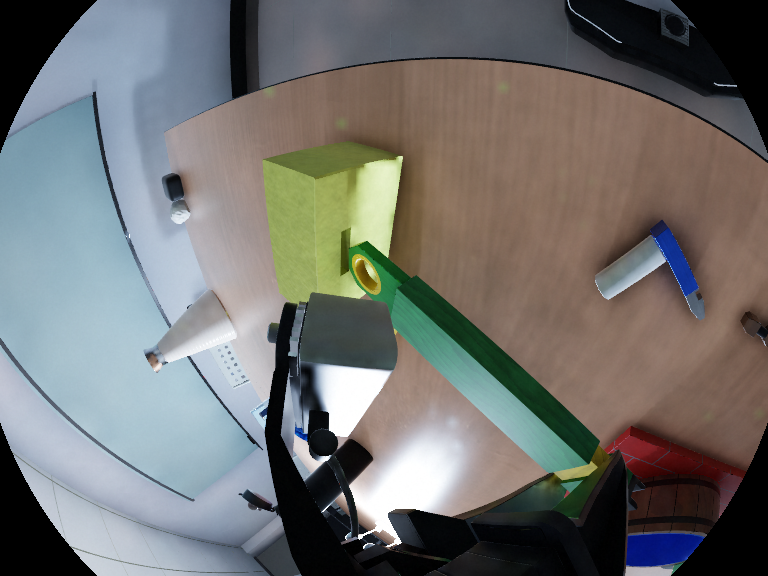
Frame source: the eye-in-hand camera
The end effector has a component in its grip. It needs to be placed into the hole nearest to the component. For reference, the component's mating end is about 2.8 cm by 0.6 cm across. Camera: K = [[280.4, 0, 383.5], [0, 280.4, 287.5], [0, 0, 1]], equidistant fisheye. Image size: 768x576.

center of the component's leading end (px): (353,255)
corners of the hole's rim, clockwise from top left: (341,231), (351,227), (348,271), (340,276)
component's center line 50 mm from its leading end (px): (423,320)
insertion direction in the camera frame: [-0.78, -0.48, 0.41]
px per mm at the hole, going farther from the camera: 1.1
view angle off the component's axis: 56 deg
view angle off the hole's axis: 55 deg
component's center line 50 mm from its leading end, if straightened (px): (435,304)
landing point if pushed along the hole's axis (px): (343,250)
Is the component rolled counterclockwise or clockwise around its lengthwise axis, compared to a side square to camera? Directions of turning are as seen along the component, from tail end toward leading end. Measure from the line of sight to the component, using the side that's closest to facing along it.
clockwise
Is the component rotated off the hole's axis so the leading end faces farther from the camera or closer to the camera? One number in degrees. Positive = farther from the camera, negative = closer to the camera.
1
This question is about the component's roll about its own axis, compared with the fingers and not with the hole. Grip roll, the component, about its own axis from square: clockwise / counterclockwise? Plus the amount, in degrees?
counterclockwise, 9 deg
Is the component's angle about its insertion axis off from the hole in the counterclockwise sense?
Yes.
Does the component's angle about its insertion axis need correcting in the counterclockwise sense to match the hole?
No.
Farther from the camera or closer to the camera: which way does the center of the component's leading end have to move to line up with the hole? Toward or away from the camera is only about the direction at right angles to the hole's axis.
farther
